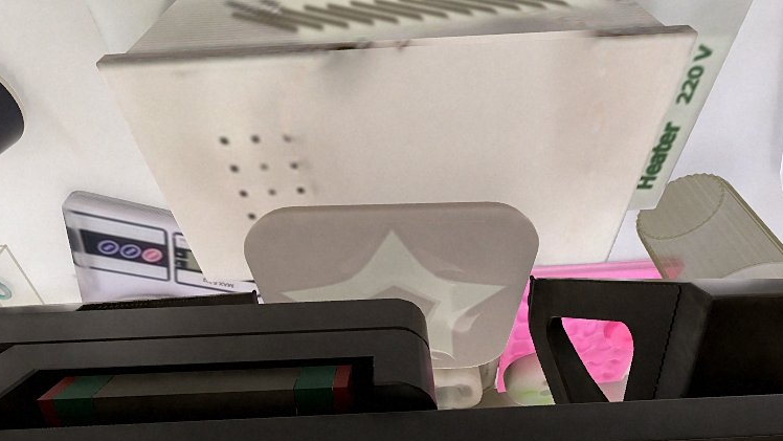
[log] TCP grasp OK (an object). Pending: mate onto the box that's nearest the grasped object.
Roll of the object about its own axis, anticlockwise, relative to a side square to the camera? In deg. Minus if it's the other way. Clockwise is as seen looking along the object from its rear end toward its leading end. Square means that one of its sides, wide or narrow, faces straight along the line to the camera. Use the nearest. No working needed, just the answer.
1

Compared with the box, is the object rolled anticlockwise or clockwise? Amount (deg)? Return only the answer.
2° clockwise

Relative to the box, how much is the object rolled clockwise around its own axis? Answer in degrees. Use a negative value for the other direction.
2

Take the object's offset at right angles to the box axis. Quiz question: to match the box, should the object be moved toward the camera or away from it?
Toward it

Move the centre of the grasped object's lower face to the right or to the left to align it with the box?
right

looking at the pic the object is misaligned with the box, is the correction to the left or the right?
to the right

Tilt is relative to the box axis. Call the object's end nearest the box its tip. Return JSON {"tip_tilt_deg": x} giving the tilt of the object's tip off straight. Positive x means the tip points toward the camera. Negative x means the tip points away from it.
{"tip_tilt_deg": 4}

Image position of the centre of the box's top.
(403, 183)

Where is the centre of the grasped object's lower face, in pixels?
(394, 294)

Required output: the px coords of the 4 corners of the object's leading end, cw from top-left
(236, 206), (542, 198), (496, 351), (296, 358)

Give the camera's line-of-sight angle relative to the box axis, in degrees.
34

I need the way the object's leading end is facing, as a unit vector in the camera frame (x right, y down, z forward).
[-0.04, -0.80, 0.60]

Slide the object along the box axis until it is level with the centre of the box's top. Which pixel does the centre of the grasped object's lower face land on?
(393, 233)
